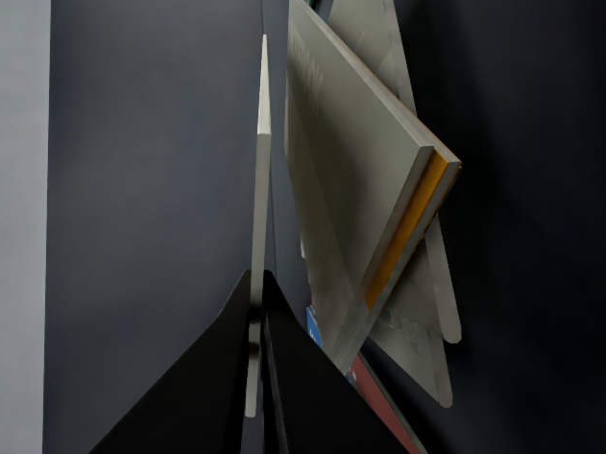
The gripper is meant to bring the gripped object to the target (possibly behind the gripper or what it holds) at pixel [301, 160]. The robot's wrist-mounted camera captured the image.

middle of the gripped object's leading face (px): x=262, y=173
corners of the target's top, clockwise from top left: x=286, y=25, x=383, y=223, x=324, y=367, x=283, y=147
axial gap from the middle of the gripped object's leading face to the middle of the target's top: 26.1 mm
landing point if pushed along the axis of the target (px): x=304, y=170

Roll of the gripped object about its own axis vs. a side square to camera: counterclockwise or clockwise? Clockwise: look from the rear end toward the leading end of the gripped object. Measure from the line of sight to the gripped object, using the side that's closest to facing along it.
clockwise

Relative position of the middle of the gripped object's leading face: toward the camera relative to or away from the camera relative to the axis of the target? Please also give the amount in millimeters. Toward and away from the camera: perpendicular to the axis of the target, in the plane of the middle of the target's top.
Can't tell exactly from this view: somewhere between 13.0 mm toward and 4.0 mm away. I'd look again from closer, or from another side.

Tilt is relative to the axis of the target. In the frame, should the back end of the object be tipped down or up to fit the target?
down

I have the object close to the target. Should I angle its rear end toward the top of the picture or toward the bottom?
Bottom

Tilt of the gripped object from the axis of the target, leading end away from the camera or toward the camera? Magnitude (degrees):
0°

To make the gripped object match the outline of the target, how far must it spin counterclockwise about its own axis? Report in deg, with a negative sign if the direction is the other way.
-9

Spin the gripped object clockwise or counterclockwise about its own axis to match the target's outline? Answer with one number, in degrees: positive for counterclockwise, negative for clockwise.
-9
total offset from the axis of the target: 10.9 mm
